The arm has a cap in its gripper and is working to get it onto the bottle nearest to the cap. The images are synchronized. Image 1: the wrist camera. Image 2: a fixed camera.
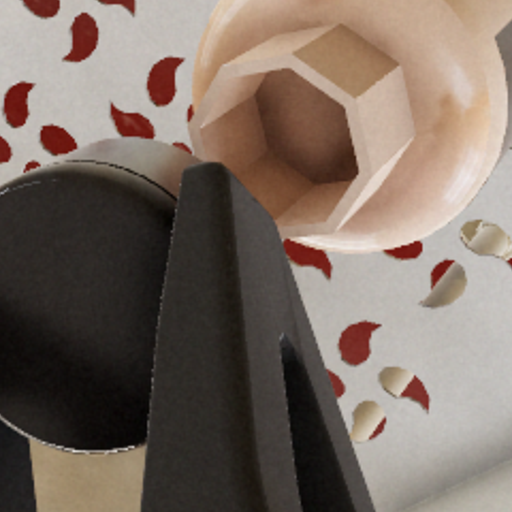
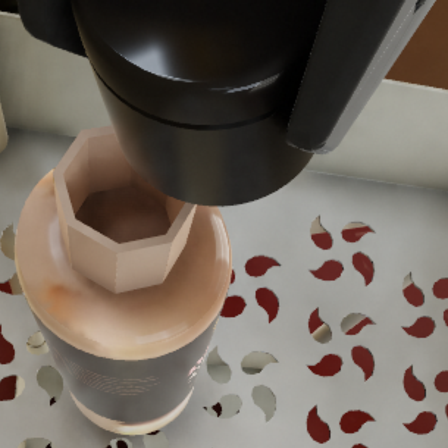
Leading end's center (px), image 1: (136, 265)
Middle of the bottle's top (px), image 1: (276, 151)
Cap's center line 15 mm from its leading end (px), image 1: (81, 310)
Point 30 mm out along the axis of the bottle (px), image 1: (153, 251)
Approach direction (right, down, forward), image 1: [0.44, -0.35, 0.83]
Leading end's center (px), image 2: (218, 109)
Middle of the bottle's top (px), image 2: (126, 185)
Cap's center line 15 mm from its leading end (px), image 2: (217, 8)
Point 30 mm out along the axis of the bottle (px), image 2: (137, 26)
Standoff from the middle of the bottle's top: 18.9 mm
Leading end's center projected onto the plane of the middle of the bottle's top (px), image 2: (196, 191)
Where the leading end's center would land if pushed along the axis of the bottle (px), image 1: (212, 203)

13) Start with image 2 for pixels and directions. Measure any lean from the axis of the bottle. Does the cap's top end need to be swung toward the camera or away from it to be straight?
The top end needs to be swung away from the camera.

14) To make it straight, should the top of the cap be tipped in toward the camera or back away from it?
It should be tipped 1.6 degrees back away from the camera.

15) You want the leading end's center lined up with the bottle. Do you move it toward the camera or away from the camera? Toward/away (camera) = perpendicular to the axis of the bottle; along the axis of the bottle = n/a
Toward

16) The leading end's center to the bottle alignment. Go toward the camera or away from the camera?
Toward

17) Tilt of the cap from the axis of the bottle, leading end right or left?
Right

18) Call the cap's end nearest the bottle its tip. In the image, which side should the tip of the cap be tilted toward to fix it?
Left

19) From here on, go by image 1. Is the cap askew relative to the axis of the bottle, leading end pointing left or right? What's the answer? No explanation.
Left

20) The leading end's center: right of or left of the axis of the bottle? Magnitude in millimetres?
Left, 7.5 mm

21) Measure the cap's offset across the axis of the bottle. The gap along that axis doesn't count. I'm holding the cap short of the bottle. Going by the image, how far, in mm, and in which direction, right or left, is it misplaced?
7.5 mm, left
